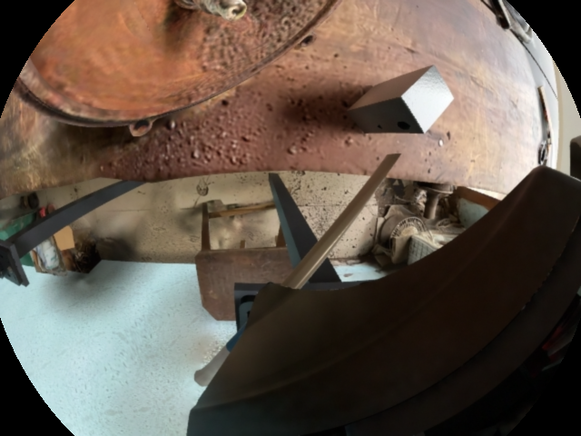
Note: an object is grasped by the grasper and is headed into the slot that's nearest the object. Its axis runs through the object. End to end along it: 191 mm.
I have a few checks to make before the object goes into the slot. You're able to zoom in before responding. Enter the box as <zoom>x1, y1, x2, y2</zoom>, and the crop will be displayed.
<zoom>330, 100, 450, 220</zoom>
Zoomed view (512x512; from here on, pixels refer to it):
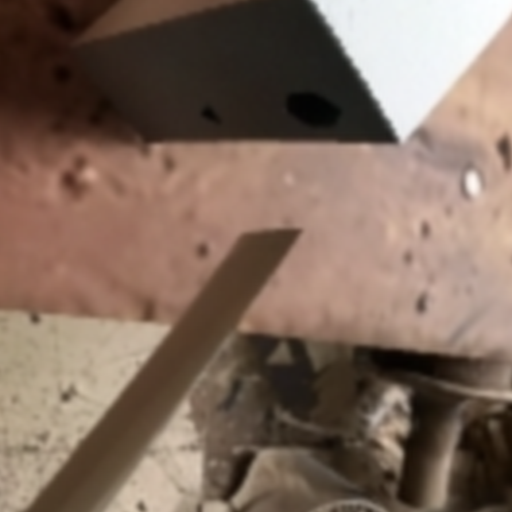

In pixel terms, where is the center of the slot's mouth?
[311, 109]

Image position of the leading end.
[271, 231]

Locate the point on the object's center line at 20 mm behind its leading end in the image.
[201, 330]

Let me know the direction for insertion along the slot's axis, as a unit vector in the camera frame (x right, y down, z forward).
[0.70, -0.70, -0.15]

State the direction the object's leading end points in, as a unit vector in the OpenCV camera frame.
[0.64, -0.77, 0.06]

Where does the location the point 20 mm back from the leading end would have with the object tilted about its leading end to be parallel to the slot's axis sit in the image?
[181, 326]

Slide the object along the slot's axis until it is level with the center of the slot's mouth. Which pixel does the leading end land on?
[344, 152]

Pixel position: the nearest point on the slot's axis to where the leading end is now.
[237, 188]

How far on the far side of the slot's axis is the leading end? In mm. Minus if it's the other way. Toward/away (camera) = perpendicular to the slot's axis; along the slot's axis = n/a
2.2

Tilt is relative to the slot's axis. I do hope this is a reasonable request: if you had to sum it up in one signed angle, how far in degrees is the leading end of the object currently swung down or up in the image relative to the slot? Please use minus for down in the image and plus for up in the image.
+6°

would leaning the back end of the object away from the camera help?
yes

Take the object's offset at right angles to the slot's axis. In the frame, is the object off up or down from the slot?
down
